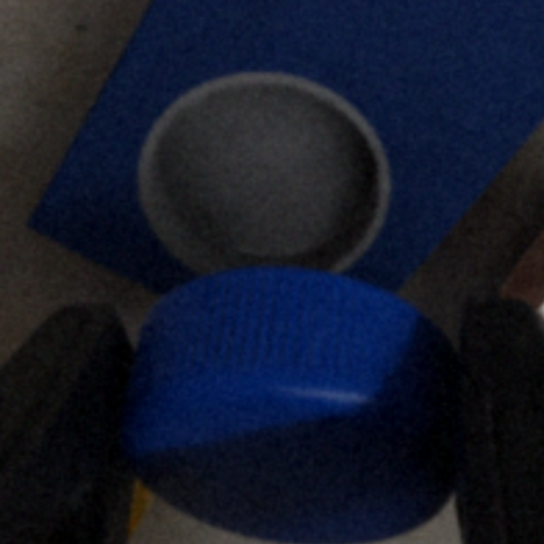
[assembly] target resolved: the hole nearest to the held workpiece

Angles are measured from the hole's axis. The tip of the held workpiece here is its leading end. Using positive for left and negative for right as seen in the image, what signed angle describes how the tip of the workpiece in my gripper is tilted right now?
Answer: -3°
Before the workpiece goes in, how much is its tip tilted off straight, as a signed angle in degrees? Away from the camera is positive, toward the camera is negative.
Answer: -17°
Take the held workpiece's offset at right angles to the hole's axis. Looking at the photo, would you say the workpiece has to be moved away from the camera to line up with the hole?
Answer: Yes
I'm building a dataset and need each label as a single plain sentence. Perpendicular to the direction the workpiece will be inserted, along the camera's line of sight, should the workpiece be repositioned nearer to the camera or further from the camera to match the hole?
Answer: It should be repositioned further from the camera.
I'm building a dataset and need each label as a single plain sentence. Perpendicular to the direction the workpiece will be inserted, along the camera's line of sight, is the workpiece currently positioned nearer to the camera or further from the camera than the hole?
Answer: It is positioned nearer to the camera.
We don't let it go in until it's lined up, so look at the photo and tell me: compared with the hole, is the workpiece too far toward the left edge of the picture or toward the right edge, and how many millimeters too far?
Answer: Toward the right edge, 5.2 mm
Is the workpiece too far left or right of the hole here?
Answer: right
